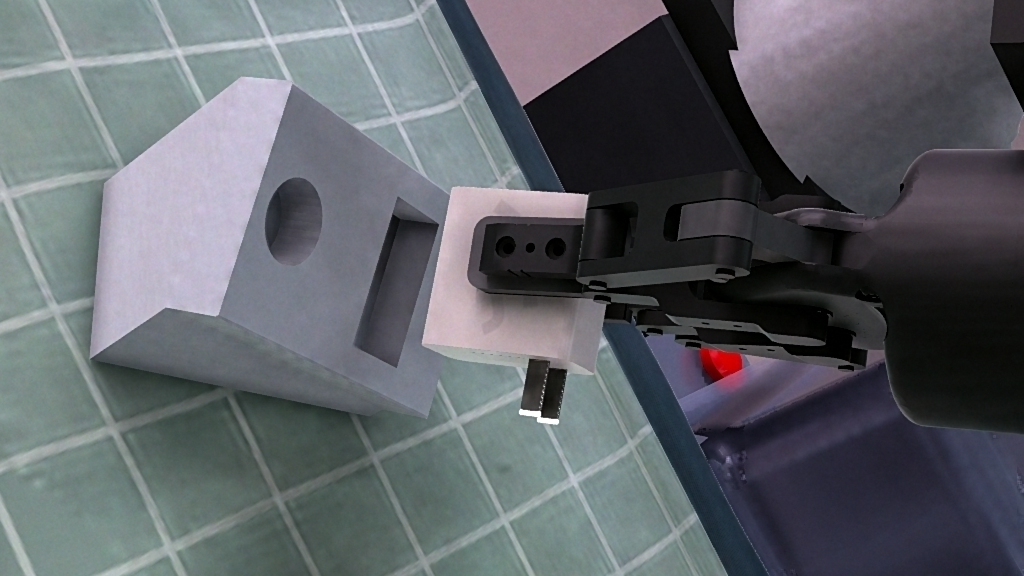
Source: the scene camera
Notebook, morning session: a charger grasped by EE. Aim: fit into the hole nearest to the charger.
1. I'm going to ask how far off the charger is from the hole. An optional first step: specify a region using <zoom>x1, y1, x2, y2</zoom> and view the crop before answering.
<zoom>220, 80, 630, 490</zoom>
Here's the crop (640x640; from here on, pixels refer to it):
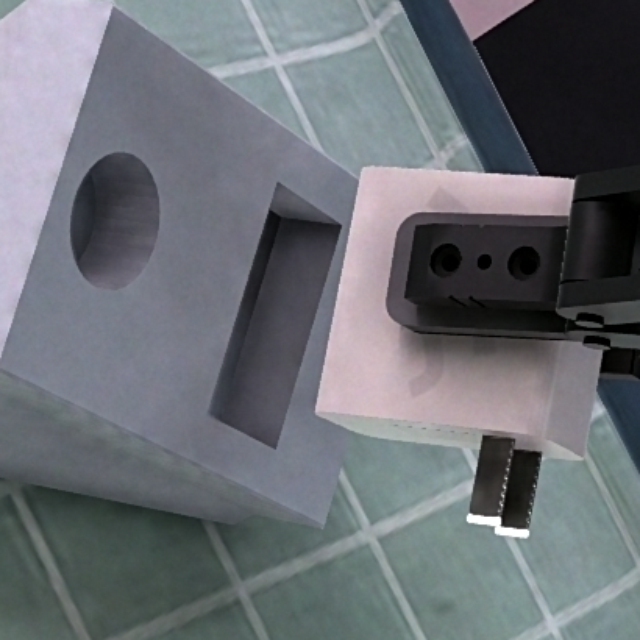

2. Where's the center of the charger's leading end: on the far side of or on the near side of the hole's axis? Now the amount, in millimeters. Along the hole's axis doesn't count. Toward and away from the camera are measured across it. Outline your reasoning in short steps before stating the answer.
Leading end at [358, 302], hole at [276, 317]
Gap along the axis ≈ 24.1 mm
Pushed straight in, it lands at [260, 287]
Its miss has a component of 20.4 px to the near side
Scale that way ≈ 2.87 px/mm
Offset = 20.4 / 2.87 = 7.1 mm
Answer: near side, 7.1 mm

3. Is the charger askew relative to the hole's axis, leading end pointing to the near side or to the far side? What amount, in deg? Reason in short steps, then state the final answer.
If it were straight, the charger would be seen about 56° from end-on
It's seen about 61° from end-on
Its rear end leans 61 - 56 = 5° to the far side, so its leading end points to the near side
Answer: near side, 5°

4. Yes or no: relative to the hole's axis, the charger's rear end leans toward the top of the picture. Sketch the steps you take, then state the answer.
Leading end at [358, 302]
10 mm back along its center line: [403, 306]
If it were straight, that would be at [400, 308]
The difference has a component of 2.8 px toward the top of the picture
At about 5.11 px/mm, that's 2.8 / 5.11 = 0.5 mm
Its rear end leans asin(0.5 / 10) = 3° that way, so its leading end points toward the bottom of the picture
Answer: yes

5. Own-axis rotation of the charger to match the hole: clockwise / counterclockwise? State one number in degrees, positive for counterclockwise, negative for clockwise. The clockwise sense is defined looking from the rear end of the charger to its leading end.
-4

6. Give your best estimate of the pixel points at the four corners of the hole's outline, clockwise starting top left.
[277, 181], [342, 225], [275, 450], [206, 414]

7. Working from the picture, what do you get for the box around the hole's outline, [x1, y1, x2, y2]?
[206, 181, 342, 450]

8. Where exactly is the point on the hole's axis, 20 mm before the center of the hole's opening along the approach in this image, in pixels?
[357, 329]
